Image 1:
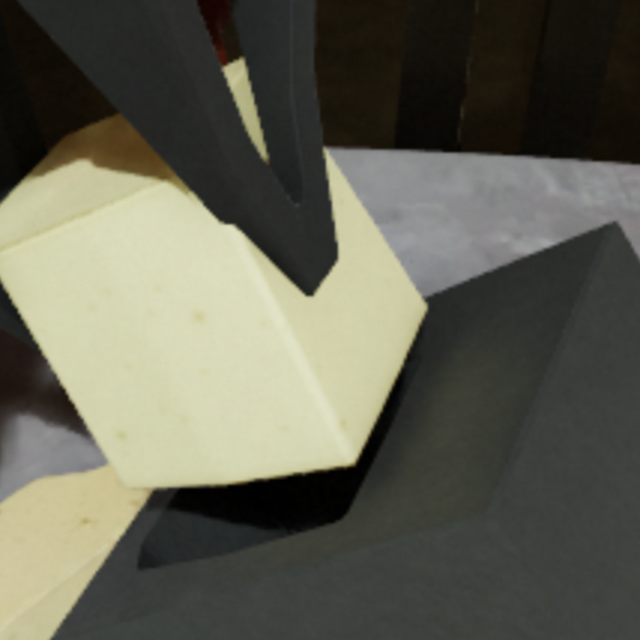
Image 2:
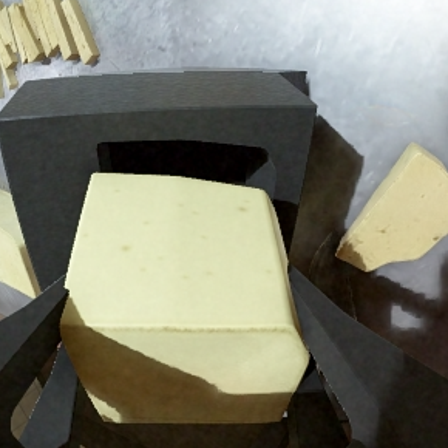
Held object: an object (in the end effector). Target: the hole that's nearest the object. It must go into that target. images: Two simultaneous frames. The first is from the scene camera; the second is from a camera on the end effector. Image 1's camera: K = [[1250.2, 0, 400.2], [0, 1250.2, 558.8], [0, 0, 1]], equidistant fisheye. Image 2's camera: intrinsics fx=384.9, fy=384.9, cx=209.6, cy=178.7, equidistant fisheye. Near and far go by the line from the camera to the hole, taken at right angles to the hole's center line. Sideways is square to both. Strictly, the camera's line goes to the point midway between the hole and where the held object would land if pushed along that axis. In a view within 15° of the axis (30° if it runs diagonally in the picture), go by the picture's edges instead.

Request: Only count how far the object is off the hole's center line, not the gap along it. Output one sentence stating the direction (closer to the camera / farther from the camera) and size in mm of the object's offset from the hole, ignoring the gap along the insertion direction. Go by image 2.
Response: The object is 6.9 mm farther from the camera.
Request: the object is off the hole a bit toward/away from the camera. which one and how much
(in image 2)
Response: away, 6.9 mm
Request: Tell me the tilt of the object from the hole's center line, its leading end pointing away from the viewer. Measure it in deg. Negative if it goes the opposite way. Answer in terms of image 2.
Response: 3
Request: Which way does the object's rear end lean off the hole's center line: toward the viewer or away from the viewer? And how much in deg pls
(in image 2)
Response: 3° toward
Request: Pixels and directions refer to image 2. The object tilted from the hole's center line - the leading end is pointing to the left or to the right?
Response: right
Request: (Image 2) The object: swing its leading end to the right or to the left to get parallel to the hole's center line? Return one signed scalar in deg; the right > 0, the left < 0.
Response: -9
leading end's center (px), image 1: (266, 408)
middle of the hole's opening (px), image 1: (268, 473)
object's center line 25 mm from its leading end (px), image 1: (204, 304)
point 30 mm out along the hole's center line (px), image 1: (175, 355)
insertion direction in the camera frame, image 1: [0.54, 0.71, 0.45]
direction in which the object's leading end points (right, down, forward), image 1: [0.42, 0.72, 0.55]
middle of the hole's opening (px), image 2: (191, 201)
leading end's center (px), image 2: (186, 234)
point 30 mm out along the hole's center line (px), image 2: (205, 256)
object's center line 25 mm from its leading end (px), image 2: (184, 285)
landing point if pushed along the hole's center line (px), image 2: (183, 218)
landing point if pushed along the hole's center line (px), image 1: (294, 444)
